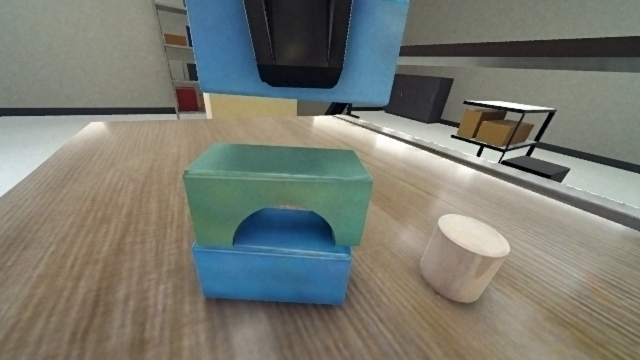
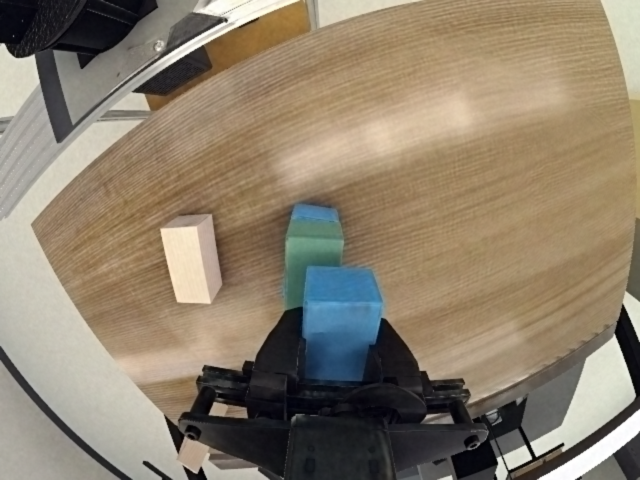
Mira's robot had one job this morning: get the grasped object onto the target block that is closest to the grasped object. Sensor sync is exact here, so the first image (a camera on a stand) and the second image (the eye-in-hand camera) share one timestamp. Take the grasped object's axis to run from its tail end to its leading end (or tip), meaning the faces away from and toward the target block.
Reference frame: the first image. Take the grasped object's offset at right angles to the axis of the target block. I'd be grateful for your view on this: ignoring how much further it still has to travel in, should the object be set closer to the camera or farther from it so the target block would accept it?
closer
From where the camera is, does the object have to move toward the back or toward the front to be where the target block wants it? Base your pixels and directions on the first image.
front
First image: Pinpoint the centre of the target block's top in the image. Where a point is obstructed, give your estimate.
[284, 158]
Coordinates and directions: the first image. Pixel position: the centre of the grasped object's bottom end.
[298, 95]
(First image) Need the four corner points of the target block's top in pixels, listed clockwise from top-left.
[177, 171], [214, 141], [354, 148], [375, 179]
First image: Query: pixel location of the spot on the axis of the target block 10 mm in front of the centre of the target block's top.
[285, 132]
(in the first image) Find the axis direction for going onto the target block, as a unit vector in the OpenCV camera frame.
[-0.08, 0.88, 0.46]
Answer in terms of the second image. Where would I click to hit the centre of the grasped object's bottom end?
[334, 321]
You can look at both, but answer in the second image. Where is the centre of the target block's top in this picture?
[311, 290]
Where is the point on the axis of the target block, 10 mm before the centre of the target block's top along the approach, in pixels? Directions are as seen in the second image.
[310, 300]
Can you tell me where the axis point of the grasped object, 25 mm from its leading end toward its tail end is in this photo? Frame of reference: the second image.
[334, 356]
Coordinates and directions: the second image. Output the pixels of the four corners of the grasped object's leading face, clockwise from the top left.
[307, 263], [372, 268], [355, 366], [302, 363]
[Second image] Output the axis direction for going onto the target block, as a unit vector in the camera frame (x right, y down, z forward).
[0.02, -0.37, 0.93]
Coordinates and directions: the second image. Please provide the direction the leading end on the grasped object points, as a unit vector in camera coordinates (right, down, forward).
[0.03, -0.36, 0.93]
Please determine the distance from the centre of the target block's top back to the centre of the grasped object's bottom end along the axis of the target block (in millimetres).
21.5 mm
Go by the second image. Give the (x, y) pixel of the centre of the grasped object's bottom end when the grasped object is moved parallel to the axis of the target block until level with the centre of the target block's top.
[333, 298]
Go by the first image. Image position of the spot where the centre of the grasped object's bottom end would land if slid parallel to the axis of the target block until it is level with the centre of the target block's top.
[296, 147]
